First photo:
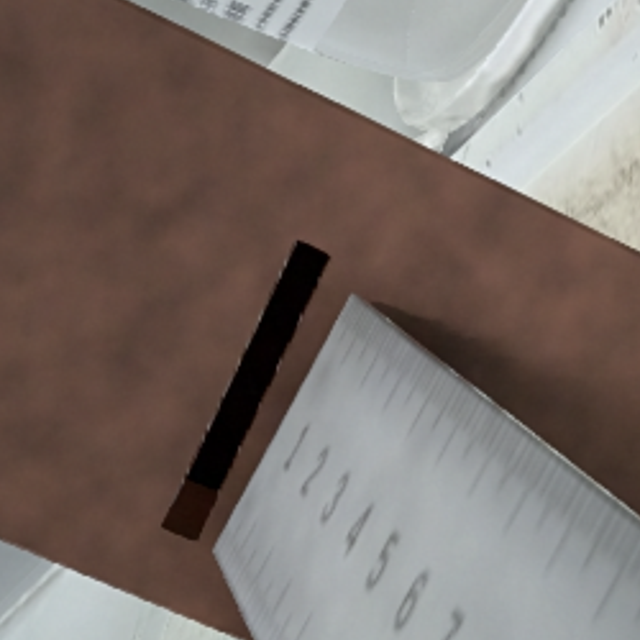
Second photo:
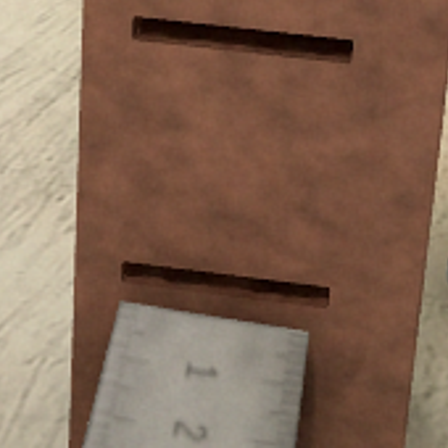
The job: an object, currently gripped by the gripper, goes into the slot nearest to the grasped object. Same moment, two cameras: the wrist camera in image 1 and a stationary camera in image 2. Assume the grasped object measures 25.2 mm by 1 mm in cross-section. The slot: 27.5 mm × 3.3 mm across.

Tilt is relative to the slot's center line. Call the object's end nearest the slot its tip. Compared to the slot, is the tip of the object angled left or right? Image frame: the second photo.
Left.
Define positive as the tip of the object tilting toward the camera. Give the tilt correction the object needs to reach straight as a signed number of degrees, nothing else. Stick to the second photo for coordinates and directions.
-10
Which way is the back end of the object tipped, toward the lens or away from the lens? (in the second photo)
Away from the lens
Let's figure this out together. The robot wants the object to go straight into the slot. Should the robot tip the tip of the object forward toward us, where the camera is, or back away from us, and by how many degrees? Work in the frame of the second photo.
Back away from us, 10 degrees.
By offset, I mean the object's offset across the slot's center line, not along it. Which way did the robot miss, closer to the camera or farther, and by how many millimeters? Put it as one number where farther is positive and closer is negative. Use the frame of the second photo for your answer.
+4.3 mm
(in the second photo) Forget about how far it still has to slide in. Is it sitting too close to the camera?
No
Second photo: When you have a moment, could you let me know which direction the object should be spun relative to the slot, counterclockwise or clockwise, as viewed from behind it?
Counterclockwise
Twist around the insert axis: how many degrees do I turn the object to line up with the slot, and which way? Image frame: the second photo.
3°, counterclockwise
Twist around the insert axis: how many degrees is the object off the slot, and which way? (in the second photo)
3°, clockwise
